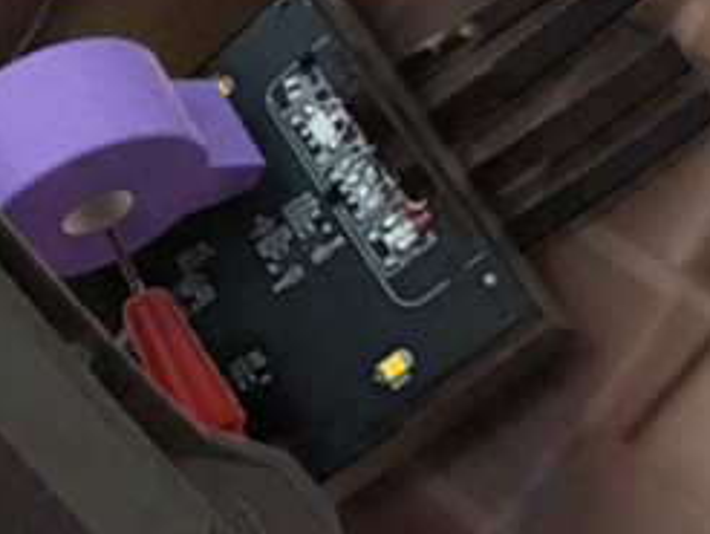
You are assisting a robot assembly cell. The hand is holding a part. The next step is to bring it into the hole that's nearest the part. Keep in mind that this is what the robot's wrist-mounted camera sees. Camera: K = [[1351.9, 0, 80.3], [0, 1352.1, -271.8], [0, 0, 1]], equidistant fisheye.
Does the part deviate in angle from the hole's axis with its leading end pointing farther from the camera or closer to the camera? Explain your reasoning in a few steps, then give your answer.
Leading end at (104, 222)
30 mm back along its center line: (193, 398)
If it were straight, that would be at (190, 391)
The difference has a component of 9.9 px farther from the camera
At about 2.11 px/mm, that's 9.9 / 2.11 = 4.7 mm
Its tail end leans asin(4.7 / 30) = 9° that way, so its leading end points closer to the camera
=> closer
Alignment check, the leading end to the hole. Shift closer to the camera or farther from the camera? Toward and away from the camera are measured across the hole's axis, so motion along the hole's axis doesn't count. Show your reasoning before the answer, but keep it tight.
Leading end at (104, 222), hole at (98, 212)
Gap along the axis ≈ 1.0 mm
Pushed straight in, it lands at (101, 217)
Its miss has a component of 5.6 px farther from the camera
Scale that way ≈ 2.94 px/mm
Offset = 5.6 / 2.94 = 1.9 mm
=> closer
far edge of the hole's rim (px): (105, 227)
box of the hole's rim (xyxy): [62, 190, 133, 234]
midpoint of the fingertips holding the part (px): (264, 499)
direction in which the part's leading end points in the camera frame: [-0.41, -0.70, 0.59]
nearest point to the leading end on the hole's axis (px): (101, 218)
